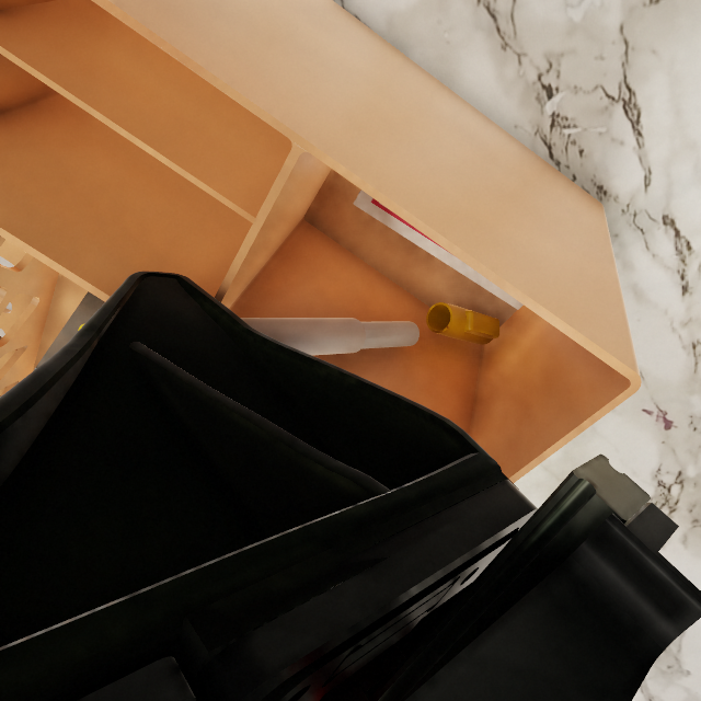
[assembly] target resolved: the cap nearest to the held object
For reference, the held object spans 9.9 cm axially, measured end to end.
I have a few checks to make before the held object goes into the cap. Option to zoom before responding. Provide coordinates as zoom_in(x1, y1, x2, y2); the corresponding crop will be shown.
zoom_in(320, 260, 470, 410)
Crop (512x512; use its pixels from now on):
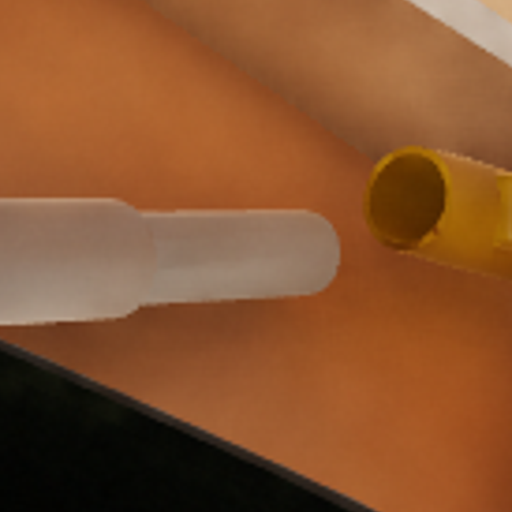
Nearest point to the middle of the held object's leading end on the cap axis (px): (355, 183)
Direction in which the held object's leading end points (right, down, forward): [0.68, -0.04, 0.74]
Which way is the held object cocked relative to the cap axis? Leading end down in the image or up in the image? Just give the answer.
Up
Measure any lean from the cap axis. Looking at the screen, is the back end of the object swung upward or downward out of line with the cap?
downward
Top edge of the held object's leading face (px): (312, 211)
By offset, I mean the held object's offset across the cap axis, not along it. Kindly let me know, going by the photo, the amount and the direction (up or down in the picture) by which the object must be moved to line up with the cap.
Up, 7.1 mm
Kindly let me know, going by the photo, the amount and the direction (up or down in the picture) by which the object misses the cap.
Down, 7.1 mm
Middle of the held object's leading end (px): (305, 252)
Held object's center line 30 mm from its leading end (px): (77, 259)
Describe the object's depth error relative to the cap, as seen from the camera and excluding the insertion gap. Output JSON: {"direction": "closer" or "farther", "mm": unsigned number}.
{"direction": "farther", "mm": 3.4}
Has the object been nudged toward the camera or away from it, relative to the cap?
Away from it
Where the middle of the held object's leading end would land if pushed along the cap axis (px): (358, 265)
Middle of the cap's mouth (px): (407, 198)
